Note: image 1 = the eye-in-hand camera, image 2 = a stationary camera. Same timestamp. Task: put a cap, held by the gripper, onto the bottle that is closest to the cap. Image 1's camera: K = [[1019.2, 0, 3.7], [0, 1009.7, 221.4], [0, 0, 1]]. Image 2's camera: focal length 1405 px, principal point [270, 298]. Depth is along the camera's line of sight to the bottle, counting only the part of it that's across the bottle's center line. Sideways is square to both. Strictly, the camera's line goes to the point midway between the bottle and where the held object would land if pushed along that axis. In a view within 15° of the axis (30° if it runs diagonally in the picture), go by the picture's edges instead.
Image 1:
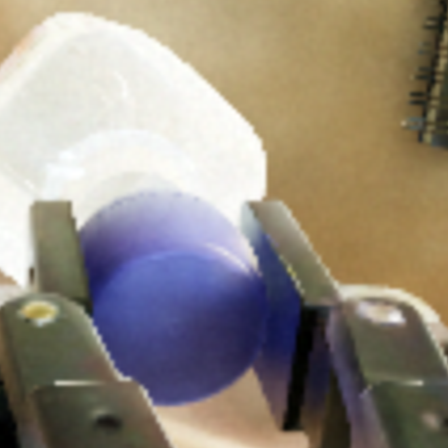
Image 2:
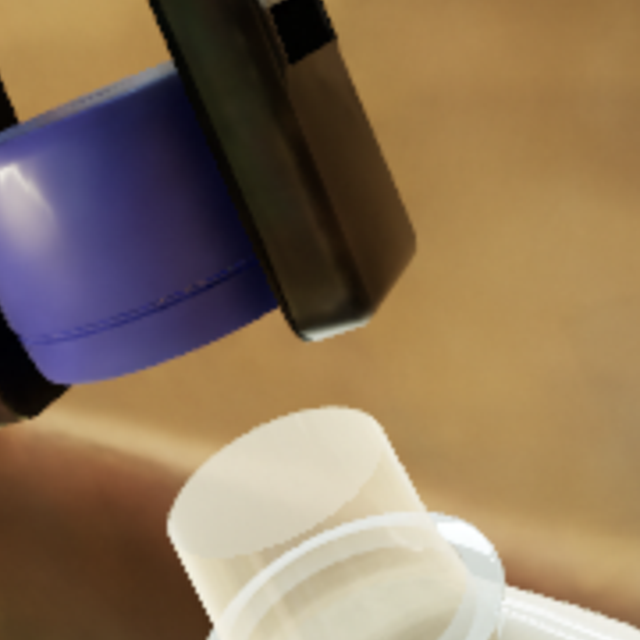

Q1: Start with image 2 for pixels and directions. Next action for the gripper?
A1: Swing the cap's tail end 4° left and 9° closer to the camera, pivoting on its leading end. Shift the cap 1.7 mm closer to the camera. Then slide it straight on.
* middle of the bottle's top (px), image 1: [134, 232]
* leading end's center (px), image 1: [153, 266]
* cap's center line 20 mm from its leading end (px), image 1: [172, 323]
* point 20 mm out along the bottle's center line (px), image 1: [149, 260]
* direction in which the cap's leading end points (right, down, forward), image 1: [-0.01, -0.38, 0.92]
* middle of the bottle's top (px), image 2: [273, 478]
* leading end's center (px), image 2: [187, 315]
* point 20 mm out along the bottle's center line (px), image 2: [184, 307]
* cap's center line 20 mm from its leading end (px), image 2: [100, 117]
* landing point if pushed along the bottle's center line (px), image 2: [268, 471]
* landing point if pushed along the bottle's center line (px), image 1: [139, 239]
